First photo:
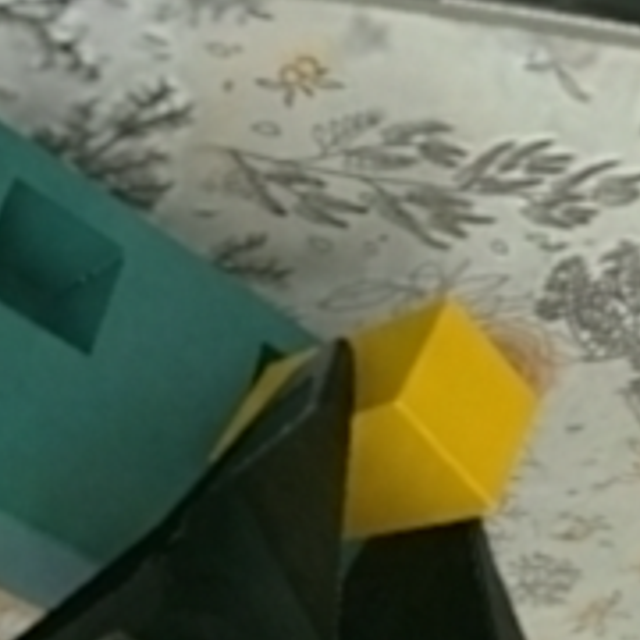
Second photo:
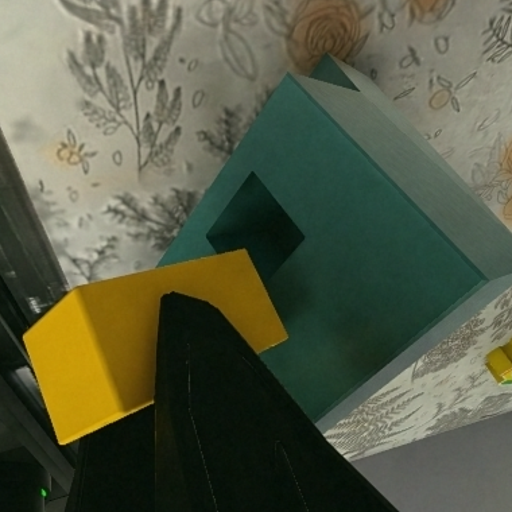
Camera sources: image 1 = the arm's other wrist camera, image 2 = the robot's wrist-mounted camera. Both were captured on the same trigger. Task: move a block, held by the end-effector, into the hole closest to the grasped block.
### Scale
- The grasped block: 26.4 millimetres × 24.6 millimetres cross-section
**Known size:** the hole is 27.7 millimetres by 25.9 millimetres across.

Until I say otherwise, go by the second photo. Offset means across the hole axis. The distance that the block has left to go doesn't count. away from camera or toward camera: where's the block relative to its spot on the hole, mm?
toward camera, 0.8 mm
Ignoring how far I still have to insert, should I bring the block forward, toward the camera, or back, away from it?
I should bring it back.
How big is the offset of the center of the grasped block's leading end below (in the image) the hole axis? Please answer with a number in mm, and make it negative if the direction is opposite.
19.4
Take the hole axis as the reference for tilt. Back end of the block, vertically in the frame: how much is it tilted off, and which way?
4°, down
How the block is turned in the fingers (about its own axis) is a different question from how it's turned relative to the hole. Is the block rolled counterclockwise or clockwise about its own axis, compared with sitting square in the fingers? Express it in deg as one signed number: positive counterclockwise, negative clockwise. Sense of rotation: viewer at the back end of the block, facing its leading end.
-3
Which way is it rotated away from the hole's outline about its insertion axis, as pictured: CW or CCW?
CW
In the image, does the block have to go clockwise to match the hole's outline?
No.
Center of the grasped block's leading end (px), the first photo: (283, 456)
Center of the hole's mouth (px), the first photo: (298, 421)
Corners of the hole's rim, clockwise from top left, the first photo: (262, 339), (354, 400), (333, 502), (235, 445)
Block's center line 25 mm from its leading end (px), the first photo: (370, 432)
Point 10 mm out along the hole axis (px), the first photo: (330, 409)
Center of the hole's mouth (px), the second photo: (250, 236)
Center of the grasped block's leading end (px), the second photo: (235, 311)
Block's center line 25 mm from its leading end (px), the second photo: (163, 336)
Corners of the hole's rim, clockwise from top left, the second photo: (252, 169), (305, 237), (249, 302), (205, 235)
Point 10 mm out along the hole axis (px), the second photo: (226, 238)
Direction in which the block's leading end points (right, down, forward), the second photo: [0.67, -0.10, 0.73]
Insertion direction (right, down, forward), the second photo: [0.70, -0.03, 0.71]
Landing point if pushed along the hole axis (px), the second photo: (263, 304)
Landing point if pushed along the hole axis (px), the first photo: (245, 469)
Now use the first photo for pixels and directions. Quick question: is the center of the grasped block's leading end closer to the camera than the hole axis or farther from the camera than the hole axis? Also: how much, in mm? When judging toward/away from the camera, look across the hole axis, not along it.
18.6 mm closer
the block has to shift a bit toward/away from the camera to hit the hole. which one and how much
away, 18.6 mm
